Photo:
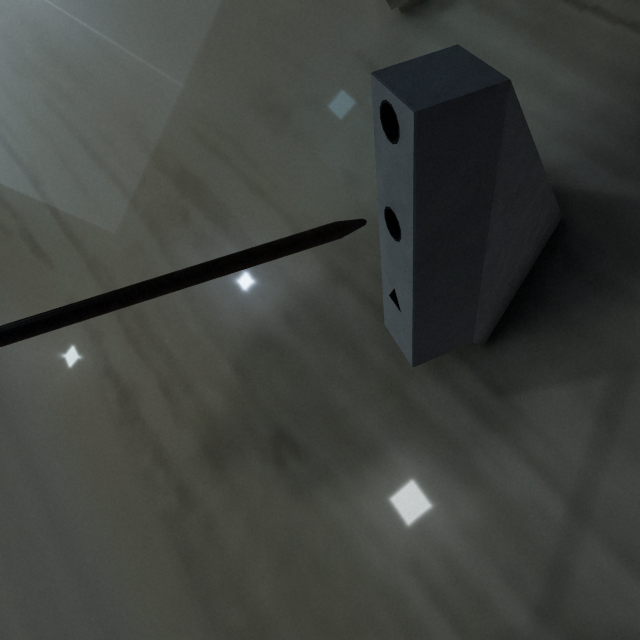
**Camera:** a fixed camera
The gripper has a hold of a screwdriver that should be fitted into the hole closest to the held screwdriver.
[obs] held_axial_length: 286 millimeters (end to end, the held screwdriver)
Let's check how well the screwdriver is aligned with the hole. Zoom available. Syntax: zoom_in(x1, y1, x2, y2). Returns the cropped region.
zoom_in(220, 120, 420, 320)
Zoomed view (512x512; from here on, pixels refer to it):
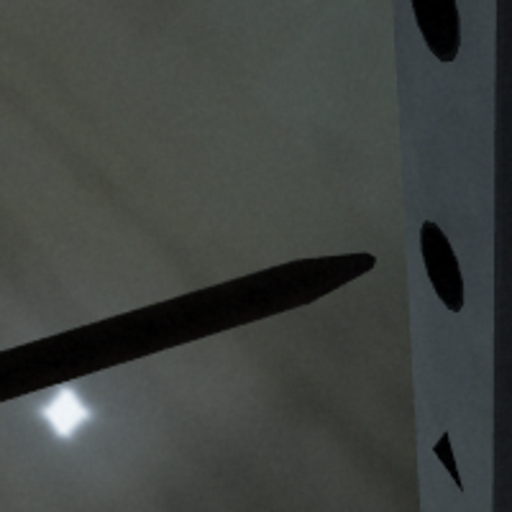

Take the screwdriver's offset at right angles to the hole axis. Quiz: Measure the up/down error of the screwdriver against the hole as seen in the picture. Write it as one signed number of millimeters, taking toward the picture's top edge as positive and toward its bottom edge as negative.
+3.3 mm

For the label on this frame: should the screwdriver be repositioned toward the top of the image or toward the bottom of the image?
Bottom

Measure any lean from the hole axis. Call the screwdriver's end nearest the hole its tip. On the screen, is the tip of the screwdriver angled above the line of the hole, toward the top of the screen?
No

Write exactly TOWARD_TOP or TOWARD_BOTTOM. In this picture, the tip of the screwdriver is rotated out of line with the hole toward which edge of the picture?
TOWARD_BOTTOM

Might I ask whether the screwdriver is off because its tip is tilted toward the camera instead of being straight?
No

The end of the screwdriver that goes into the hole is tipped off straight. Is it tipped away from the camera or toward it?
away

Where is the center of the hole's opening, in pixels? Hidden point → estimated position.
(441, 266)

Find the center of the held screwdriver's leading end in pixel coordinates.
(377, 258)

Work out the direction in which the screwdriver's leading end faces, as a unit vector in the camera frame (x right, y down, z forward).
[0.92, -0.32, 0.22]

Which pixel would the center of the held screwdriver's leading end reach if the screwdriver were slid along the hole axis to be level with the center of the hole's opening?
(430, 238)
